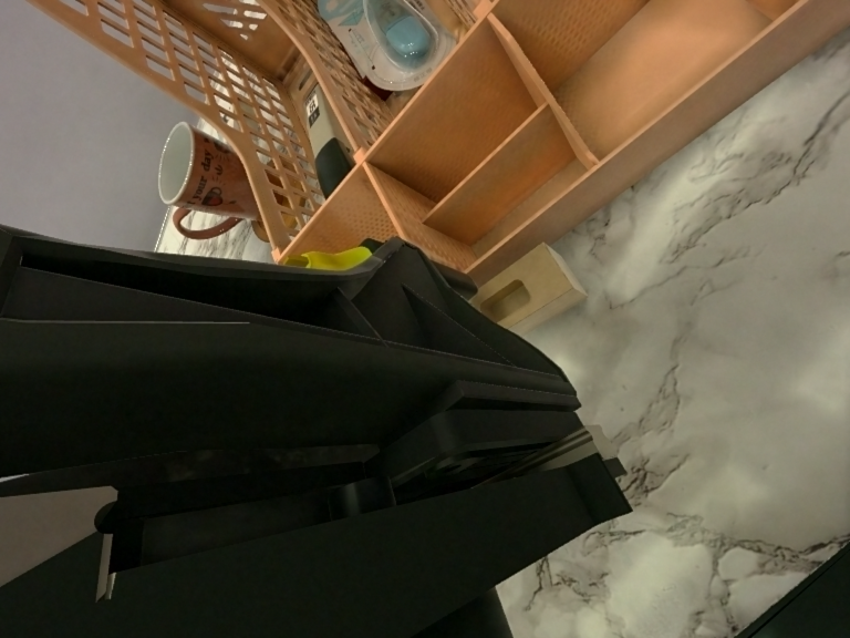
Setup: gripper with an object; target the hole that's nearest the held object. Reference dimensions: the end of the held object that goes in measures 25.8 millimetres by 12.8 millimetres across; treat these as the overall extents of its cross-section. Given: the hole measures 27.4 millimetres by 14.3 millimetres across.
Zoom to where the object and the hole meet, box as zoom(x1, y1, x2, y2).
zoom(370, 170, 570, 370)
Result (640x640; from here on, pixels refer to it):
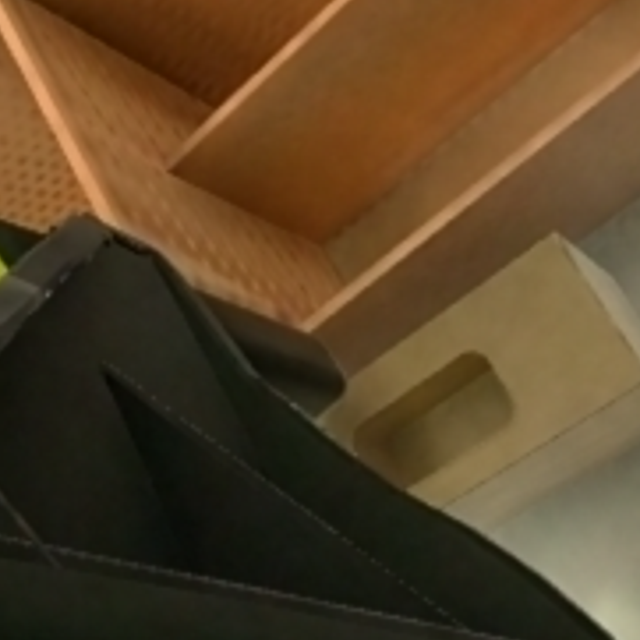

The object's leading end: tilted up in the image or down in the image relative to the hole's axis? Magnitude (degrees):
up, 1°

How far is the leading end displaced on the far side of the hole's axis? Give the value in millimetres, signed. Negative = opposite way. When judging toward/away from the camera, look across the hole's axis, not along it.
+17.4

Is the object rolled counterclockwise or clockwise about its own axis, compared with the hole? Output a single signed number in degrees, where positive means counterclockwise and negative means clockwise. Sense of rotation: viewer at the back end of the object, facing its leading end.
+5

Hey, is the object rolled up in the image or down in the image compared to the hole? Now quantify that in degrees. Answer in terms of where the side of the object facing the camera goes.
up, 5°

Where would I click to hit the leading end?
(284, 408)

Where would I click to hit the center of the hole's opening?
(429, 425)

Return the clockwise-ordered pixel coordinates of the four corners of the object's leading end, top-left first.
(214, 425), (320, 331), (359, 390), (249, 483)

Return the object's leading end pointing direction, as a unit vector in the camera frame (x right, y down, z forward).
[0.58, 0.06, 0.81]

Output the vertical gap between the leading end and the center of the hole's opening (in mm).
17.4 mm

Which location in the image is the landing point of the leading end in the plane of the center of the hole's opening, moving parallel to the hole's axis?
(334, 420)
